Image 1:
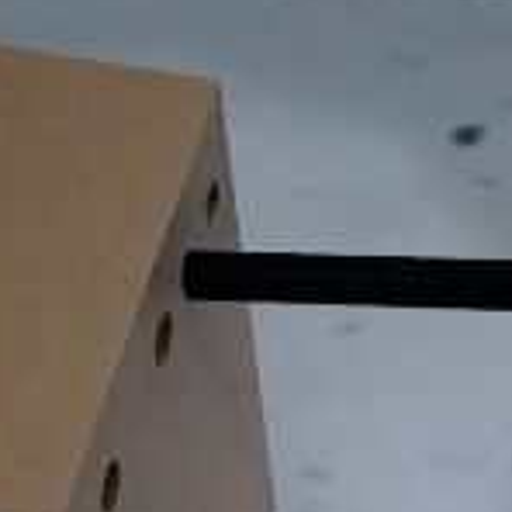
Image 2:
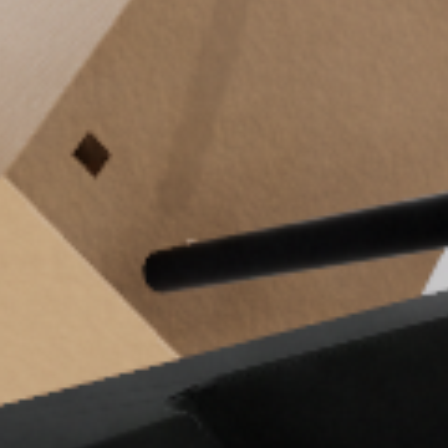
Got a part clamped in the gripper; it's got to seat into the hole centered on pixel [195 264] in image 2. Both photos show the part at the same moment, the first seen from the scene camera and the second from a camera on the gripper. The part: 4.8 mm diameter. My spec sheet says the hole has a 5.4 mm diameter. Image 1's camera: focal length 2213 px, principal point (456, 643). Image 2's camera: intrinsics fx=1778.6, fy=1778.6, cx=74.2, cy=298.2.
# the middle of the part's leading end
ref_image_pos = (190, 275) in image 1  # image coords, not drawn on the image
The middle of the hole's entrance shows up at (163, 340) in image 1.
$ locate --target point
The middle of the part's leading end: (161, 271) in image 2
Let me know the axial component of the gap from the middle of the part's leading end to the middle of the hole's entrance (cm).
0.21

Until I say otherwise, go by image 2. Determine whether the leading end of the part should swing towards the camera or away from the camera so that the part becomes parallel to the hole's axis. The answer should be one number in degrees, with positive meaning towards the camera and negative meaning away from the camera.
8

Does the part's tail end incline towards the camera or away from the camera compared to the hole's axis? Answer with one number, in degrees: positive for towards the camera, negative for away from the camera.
8

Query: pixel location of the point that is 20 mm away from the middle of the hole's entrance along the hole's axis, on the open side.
(318, 231)

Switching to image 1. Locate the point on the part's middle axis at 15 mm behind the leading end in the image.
(341, 280)

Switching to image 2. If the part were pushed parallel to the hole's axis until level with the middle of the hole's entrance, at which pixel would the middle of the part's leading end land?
(149, 275)

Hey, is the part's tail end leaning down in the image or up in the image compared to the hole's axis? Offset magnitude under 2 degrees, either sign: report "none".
Down

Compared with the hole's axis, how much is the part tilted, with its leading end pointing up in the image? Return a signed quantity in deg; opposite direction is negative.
3

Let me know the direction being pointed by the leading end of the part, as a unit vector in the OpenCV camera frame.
[-0.47, 0.08, 0.88]

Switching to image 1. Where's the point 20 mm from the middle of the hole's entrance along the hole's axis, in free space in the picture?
(364, 374)

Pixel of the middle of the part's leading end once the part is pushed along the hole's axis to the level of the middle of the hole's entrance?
(168, 271)

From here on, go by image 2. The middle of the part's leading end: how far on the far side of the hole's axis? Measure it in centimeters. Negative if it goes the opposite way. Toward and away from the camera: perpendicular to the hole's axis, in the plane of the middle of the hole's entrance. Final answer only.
-0.68

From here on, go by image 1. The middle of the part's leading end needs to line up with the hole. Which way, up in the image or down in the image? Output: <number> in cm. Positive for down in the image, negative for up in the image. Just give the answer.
0.65
